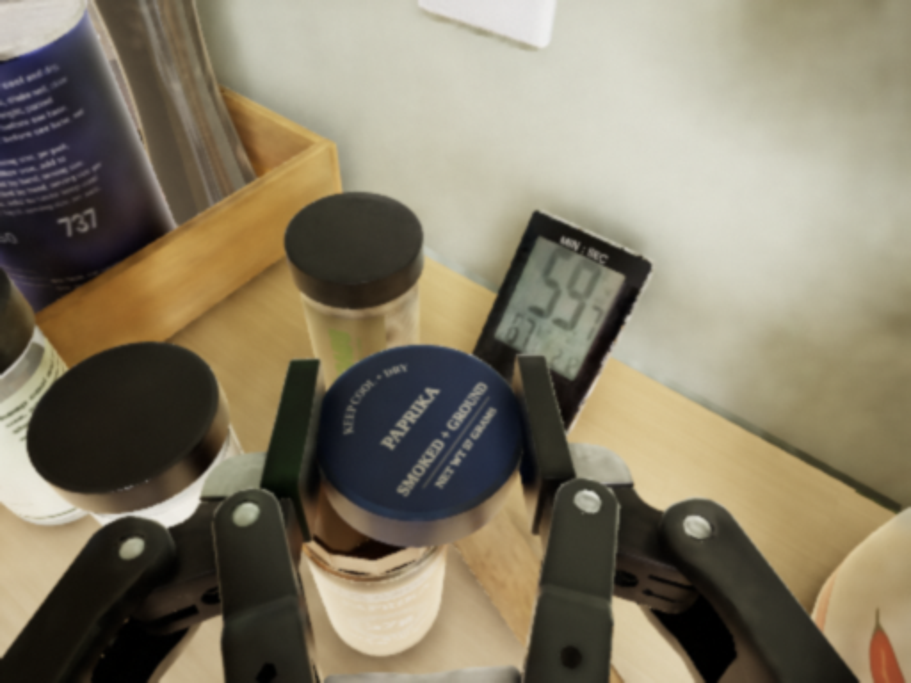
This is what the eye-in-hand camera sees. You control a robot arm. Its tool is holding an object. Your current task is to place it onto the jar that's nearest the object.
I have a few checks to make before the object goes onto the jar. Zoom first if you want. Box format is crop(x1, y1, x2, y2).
crop(200, 210, 670, 680)
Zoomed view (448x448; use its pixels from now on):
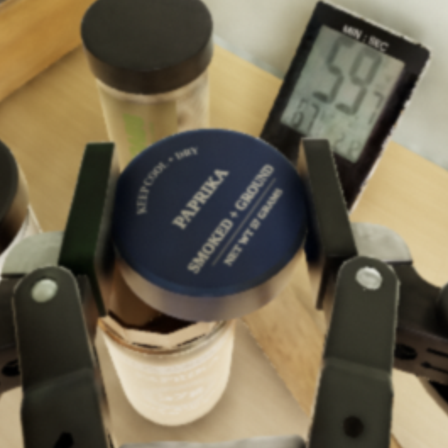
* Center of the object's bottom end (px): (209, 230)
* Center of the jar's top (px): (163, 255)
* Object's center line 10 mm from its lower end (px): (209, 209)
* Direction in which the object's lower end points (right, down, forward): [-0.03, 0.67, 0.74]
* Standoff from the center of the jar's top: 13 mm
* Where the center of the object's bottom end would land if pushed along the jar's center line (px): (210, 253)
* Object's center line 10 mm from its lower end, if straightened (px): (209, 210)
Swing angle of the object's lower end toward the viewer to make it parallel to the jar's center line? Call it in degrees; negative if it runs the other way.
-3
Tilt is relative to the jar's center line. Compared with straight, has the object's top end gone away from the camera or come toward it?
Away
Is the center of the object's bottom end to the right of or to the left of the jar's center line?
Right
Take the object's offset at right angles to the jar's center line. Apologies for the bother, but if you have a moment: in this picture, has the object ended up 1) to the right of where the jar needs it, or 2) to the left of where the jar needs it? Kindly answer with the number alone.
1
